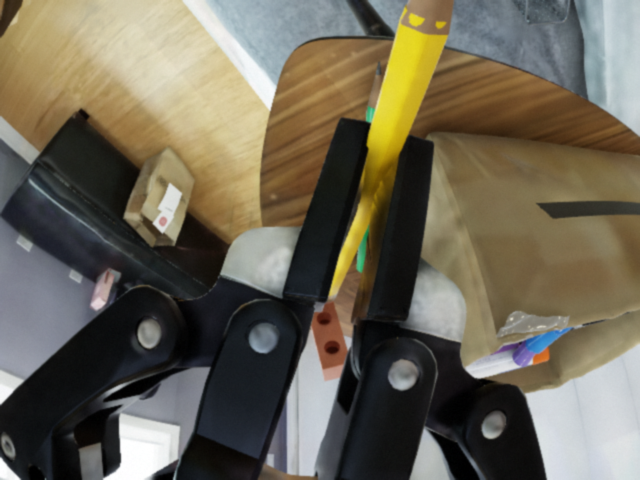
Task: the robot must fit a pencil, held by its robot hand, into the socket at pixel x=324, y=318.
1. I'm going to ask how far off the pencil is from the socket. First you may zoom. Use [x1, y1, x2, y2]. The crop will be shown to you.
[260, 250, 360, 350]
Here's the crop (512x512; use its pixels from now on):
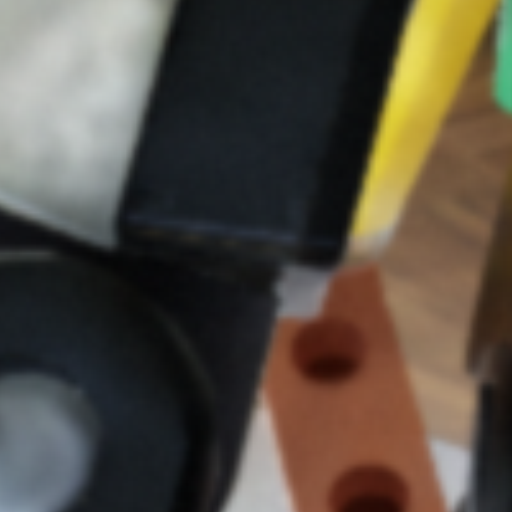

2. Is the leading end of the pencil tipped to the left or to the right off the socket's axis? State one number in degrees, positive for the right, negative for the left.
-6

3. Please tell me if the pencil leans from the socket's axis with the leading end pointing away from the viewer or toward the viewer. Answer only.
Away

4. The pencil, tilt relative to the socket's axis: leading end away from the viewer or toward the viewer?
Away

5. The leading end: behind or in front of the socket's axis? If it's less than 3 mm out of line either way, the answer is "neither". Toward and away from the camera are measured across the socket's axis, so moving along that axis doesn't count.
Behind

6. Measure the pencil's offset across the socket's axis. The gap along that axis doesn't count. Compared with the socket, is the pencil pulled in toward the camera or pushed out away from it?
Pushed out
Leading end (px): (344, 249)
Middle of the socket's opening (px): (328, 349)
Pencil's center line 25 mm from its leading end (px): (368, 182)
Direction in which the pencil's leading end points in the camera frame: [-0.07, 0.41, 0.91]
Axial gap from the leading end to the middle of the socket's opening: 11.3 mm
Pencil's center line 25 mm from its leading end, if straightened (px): (336, 132)
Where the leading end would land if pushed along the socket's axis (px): (346, 293)
